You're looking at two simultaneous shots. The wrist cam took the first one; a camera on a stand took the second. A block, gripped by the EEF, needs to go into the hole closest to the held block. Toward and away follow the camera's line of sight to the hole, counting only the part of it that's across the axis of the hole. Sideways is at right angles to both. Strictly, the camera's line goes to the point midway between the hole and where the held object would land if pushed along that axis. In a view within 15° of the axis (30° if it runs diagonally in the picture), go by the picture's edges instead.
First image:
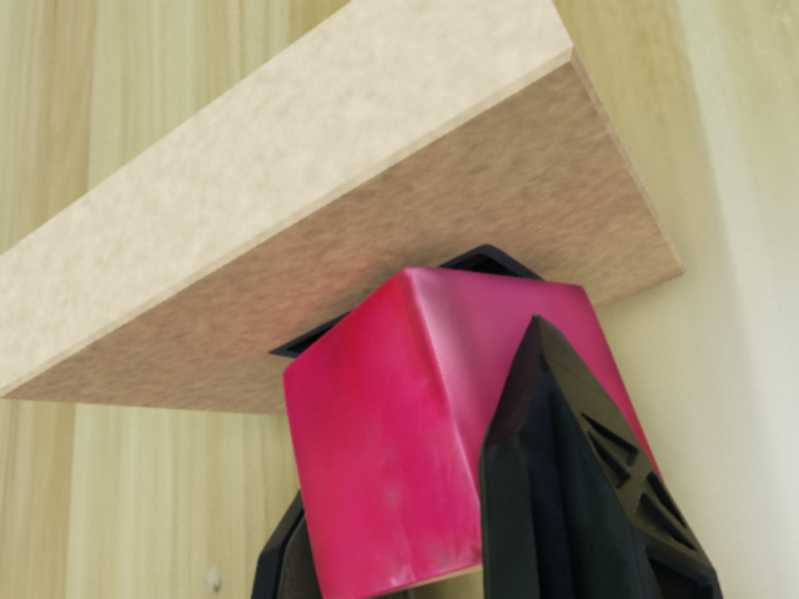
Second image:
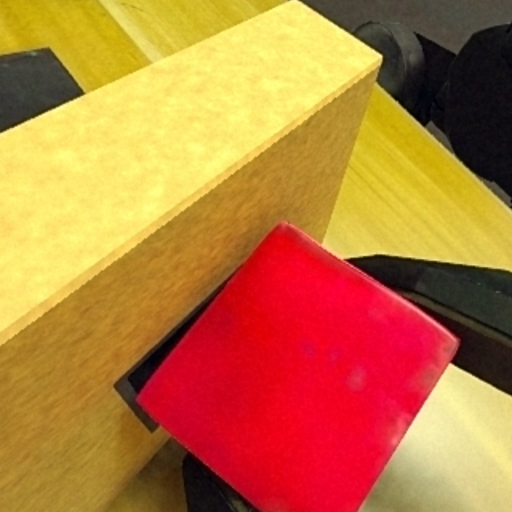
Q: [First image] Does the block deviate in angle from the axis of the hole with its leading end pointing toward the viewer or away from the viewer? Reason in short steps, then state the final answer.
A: Leading end at (430, 327)
20 mm back along its center line: (463, 438)
If it were straight, that would be at (467, 438)
The difference has a component of 0.9 px toward the viewer
At about 0.86 px/mm, that's 0.9 / 0.86 = 1.0 mm
Its rear end leans asin(1.0 / 20) = 3° that way, so its leading end points away from the viewer
Answer: away
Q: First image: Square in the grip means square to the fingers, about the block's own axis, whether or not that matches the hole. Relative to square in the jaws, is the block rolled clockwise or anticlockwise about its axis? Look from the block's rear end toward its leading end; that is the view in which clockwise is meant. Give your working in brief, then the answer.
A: Across its leading end, its midline runs from (369, 371) to (508, 272)
Square in the fingers, that would run from (359, 371) to (518, 274)
So it's rolled about 7° anticlockwise
Answer: anticlockwise
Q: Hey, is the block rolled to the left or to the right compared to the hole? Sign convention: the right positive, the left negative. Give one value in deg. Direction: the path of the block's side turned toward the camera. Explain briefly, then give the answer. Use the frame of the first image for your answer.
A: Across its leading end, its midline runs from (369, 371) to (508, 272)
Matched to the hole, that would run from (341, 368) to (532, 281)
So it's rolled about 22° to the left
Answer: -22
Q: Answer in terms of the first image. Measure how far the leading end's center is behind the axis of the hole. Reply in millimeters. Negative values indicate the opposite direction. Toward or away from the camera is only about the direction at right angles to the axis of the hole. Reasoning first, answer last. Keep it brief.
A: The first image: leading end at (430, 327), hole at (431, 323)
The second image: leading end at (244, 314), hole at (219, 330)
Let g be the gap along the axis, d the offset away from the first image's camera, and s the offset to the right in the first image
s ≈ -0.4 mm
In the first image it looks 0.7 mm out along the axis: 0.95 g + 0.31 d = 0.7
In the second image it looks -5.6 mm across the axis (down is positive): 0.59 d - 0.8 s = -5.6
Solving: g = 4.0 mm, d = -10.0 mm
Answer: -10.0
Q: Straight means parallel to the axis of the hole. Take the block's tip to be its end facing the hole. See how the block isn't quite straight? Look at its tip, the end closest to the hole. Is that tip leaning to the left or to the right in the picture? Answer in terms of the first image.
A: Right
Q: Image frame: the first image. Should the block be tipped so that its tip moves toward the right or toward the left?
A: Its tip should move toward the left.
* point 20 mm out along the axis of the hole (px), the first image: (464, 423)
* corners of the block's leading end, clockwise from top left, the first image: (277, 371), (408, 258), (585, 283), (444, 371)
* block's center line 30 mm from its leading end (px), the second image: (357, 399)
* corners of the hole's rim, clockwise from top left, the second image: (126, 377), (285, 228), (270, 304), (157, 425)
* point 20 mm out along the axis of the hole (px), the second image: (287, 384)
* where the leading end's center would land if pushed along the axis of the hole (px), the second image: (229, 303)
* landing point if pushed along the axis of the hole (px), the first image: (424, 307)
